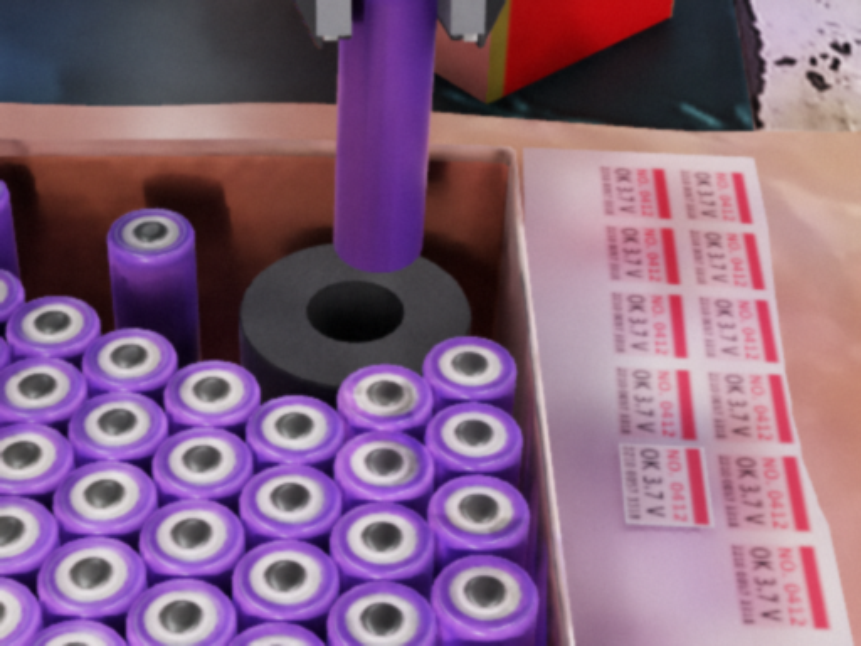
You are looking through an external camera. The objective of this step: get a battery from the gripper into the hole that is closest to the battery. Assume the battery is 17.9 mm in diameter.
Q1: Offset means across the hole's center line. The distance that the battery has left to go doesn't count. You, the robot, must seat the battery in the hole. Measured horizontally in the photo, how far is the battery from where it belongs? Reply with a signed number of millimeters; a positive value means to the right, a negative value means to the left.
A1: +4.3 mm
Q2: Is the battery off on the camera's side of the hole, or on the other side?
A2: the camera's side
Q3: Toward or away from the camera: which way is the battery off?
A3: Toward the camera
